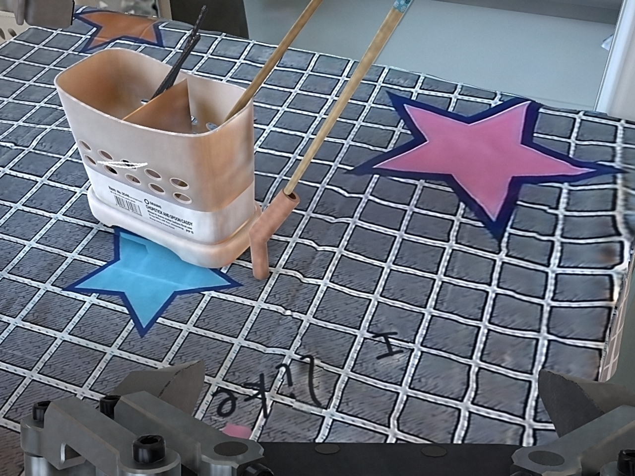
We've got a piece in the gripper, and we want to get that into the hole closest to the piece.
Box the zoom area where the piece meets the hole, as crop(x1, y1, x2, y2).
crop(250, 130, 350, 230)
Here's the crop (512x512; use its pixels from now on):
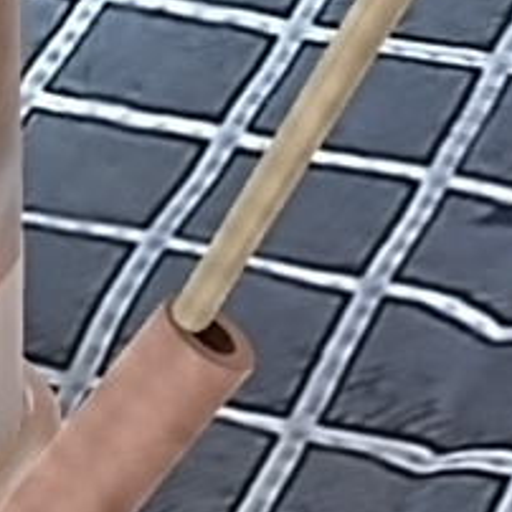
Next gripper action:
Tilt the piece's back end 7° to the right, pivoting on its leading end. Shift the piece 3.7 mm to the right and 8.0 mm further from the camera. Then guide it straight in.
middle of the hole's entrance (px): (209, 332)
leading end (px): (187, 321)
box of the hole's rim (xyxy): [183, 310, 235, 355]
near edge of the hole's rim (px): (201, 343)
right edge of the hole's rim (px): (234, 353)
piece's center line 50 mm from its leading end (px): (350, 53)
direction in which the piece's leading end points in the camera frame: [-0.49, 0.74, 0.46]
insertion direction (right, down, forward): [-0.58, 0.68, 0.44]
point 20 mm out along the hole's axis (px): (285, 238)
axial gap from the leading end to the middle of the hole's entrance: 2.8 mm
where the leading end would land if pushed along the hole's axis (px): (176, 335)
